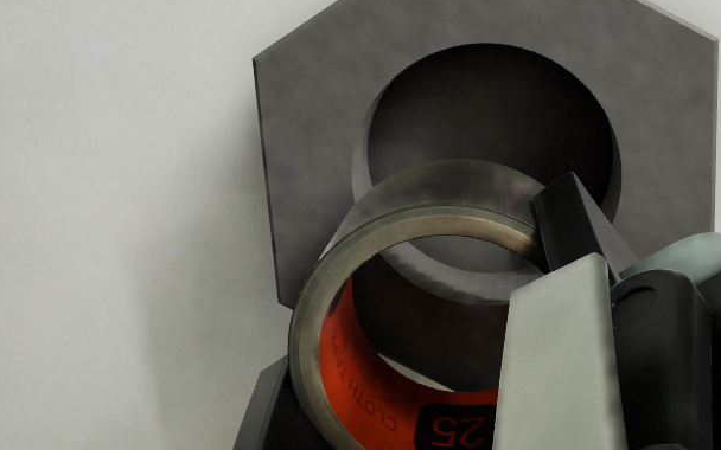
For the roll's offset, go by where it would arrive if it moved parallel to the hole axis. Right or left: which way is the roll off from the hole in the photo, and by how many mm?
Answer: Left, 0.6 mm
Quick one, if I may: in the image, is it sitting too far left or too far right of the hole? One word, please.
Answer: left
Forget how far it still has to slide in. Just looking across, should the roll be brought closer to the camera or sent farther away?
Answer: closer
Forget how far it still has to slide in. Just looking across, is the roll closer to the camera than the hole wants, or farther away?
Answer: farther away
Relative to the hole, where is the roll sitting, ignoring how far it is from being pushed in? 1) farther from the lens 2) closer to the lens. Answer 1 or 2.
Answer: 1
